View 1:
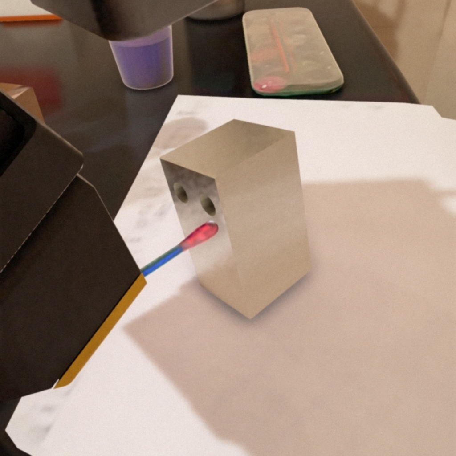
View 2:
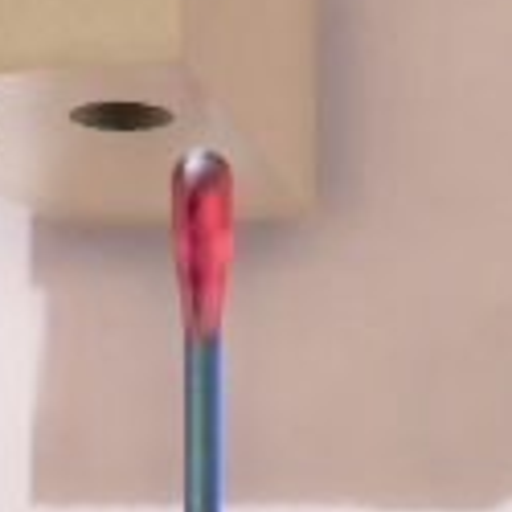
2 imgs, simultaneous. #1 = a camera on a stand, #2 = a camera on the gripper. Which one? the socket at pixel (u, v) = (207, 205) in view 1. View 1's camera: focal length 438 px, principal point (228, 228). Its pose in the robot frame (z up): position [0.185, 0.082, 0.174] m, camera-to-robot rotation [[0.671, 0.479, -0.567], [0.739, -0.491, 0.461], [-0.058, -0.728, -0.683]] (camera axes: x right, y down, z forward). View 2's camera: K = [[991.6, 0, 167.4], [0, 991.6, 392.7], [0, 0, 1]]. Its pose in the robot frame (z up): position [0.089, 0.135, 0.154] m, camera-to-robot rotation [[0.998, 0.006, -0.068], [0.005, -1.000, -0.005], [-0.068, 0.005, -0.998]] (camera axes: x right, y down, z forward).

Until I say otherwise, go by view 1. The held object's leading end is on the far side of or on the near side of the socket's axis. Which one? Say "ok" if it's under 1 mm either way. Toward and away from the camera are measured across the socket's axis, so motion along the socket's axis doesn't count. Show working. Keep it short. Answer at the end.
View 1: leading end at (216, 224), socket at (207, 205)
View 2: leading end at (201, 150), socket at (121, 117)
Let g be the gap along the axis, d the offset away from view 1's camera, and s the offset downward in view 1
s ≈ 8.3 mm
In view 1 it looks 1.0 mm out along the axis: 0.89 g + 0.45 d - 0.01 s = 1.0
In view 2 it looks 7.7 mm across the axis (right is positive): -0.59 d + 0.81 s = 7.7
Solving: g = 2.1 mm, d = -1.7 mm
=> Near side
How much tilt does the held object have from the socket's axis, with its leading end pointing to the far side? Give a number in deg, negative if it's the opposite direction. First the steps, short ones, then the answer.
If it were straight, the held object would be seen about 64° from end-on
It's seen about 63° from end-on
Its rear end leans 64 - 63 = 1° to the near side, so its leading end points to the far side
=> 1
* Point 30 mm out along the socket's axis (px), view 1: (144, 244)
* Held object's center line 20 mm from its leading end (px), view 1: (175, 251)
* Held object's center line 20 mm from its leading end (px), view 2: (201, 359)
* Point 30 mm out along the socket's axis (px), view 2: (119, 444)
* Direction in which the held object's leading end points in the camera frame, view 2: [0.00, -1.00, 0.00]
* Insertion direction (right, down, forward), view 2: [0.01, -1.00, -0.01]
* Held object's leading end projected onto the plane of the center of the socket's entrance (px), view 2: (201, 128)
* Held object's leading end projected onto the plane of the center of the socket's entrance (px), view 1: (220, 222)
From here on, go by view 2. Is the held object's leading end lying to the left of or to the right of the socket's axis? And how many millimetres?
Right, 7.6 mm
